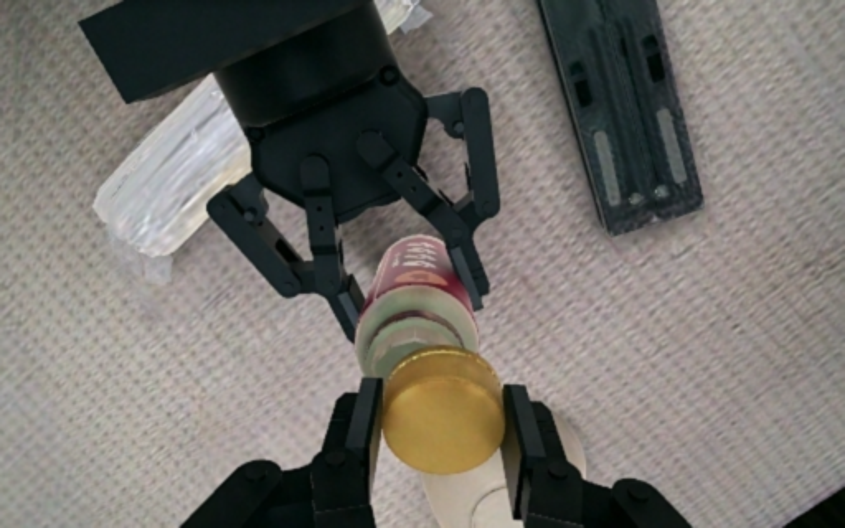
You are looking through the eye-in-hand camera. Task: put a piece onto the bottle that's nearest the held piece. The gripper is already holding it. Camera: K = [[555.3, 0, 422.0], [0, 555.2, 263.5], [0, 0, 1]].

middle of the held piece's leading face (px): [442, 394]
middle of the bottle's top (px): [415, 383]
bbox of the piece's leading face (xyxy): [385, 344, 501, 439]
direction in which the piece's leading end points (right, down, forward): [0.03, -0.42, 0.91]
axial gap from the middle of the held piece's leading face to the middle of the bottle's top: 8.5 mm
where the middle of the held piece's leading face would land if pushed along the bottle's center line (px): [442, 383]
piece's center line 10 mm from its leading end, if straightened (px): [443, 408]

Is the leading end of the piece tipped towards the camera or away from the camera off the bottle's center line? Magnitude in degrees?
12° towards

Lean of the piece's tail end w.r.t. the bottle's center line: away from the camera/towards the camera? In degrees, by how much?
12° away
